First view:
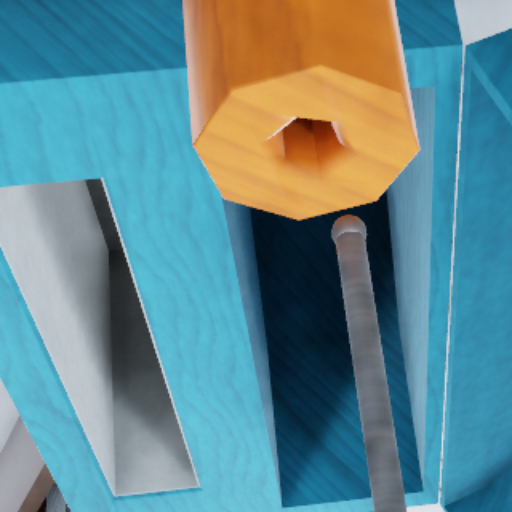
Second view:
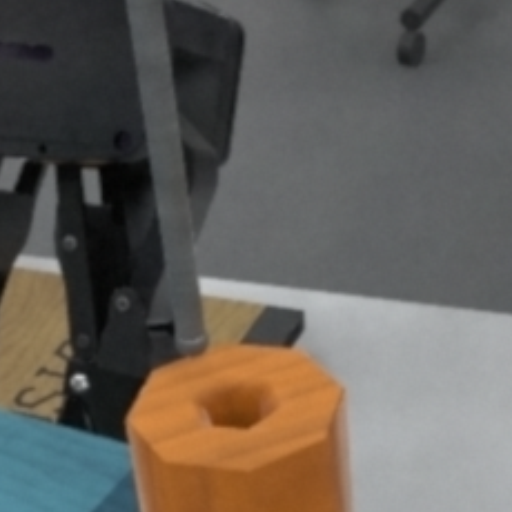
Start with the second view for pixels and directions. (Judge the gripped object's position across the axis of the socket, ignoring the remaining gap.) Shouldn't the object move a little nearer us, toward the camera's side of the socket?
No
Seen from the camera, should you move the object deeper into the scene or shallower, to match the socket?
Deeper
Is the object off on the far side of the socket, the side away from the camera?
No
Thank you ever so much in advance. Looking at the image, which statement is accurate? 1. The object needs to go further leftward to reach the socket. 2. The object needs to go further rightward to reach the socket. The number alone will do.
2
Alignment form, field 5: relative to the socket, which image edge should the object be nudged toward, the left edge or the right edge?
Right edge
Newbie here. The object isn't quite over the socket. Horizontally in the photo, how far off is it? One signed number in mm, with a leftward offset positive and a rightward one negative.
+4 mm
